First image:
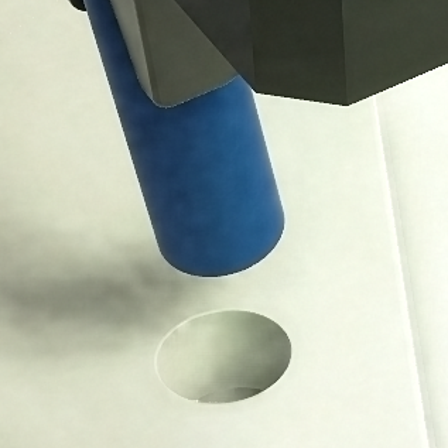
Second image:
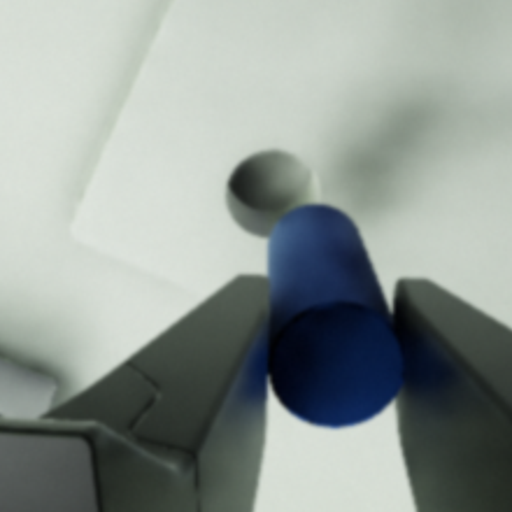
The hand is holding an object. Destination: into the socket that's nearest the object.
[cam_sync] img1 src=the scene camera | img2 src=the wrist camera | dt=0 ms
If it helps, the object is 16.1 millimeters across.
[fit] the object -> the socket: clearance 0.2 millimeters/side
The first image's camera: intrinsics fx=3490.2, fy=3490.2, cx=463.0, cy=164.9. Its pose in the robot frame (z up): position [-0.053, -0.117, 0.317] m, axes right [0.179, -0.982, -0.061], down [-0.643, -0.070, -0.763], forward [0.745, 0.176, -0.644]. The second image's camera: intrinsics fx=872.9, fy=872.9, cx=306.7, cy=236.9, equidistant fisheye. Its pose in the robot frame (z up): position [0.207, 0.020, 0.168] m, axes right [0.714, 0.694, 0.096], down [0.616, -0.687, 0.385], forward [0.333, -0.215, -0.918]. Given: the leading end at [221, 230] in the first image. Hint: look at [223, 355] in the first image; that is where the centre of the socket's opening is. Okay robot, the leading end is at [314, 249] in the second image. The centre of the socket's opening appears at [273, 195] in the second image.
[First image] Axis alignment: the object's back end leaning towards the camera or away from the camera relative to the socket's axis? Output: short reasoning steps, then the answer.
If it were straight, the object would be seen about 49° from end-on
It's seen about 44° from end-on
Its back end leans 49 - 44 = 5° towards the camera, so its leading end points away from the camera
Answer: towards
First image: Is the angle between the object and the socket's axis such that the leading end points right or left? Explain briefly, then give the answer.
Leading end at [221, 230]
20 mm back along its center line: [190, 119]
If it were straight, that would be at [204, 106]
The difference has a component of 15.6 px left
At about 8.34 px/mm, that's 15.6 / 8.34 = 1.9 mm
Its back end leans asin(1.9 / 20) = 5° that way, so its leading end points right
Answer: right
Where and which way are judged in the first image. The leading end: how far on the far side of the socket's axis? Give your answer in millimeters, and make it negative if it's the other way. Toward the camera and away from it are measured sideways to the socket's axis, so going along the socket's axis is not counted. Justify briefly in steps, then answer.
The first image: leading end at [221, 230], socket at [223, 355]
The second image: leading end at [314, 249], socket at [273, 195]
Let g be the gap along the axis, d the offset away from the first image's camera, and s the offset to the right in the first image
s ≈ 1.9 mm
In the first image it looks 15.3 mm out along the axis: 0.73 g + 0.68 d = 15.3
In the second image it looks 5.3 mm across the axis (right is positive): 0.83 d - 0.56 s = 5.3
Solving: g = 13.8 mm, d = 7.7 mm
Answer: 7.7
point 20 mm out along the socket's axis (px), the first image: [206, 235]
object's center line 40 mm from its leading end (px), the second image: [332, 338]
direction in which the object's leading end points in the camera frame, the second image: [-0.05, -0.27, 0.96]
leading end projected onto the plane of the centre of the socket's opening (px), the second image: [307, 219]
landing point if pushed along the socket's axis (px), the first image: [233, 311]
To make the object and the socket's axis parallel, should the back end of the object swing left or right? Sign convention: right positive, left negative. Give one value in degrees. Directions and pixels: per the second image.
1
